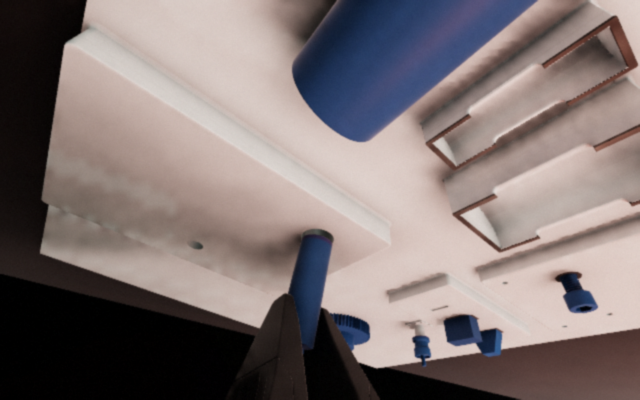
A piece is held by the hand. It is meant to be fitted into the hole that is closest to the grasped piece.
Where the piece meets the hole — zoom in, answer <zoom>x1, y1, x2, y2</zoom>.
<zoom>230, 180, 390, 340</zoom>
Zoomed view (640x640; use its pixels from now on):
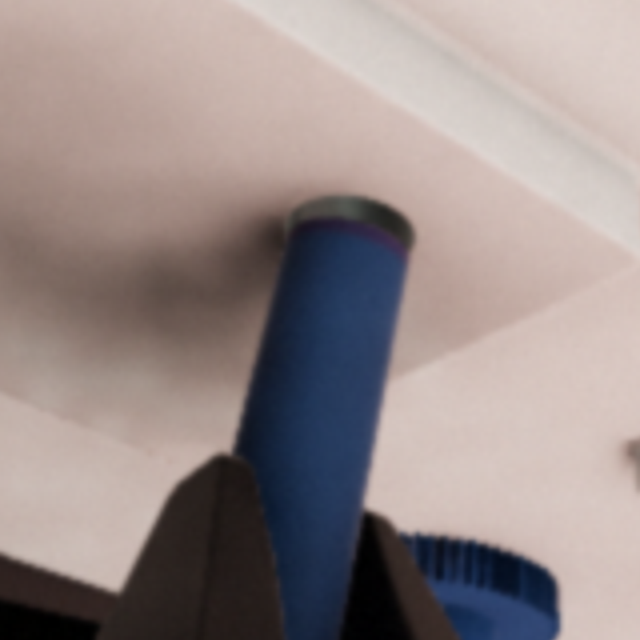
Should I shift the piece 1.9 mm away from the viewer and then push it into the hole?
Not yet. Tilt the piece's back end 5° to the right and 8° toward the viewer, pivoting on its leading end. Then make that move, and guide it straight in.
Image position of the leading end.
(348, 245)
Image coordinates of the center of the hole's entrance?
(350, 234)
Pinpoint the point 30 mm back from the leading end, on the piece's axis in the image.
(297, 480)
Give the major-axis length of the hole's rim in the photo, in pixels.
129 px
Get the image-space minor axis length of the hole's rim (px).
72 px
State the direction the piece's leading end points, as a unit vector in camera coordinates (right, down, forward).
[0.19, -0.82, 0.54]
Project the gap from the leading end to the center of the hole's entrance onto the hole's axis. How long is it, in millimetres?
3.0 mm
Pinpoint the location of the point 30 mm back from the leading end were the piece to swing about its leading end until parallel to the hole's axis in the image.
(322, 471)
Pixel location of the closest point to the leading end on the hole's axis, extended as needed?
(347, 253)
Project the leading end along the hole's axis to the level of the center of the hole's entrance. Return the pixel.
(351, 226)
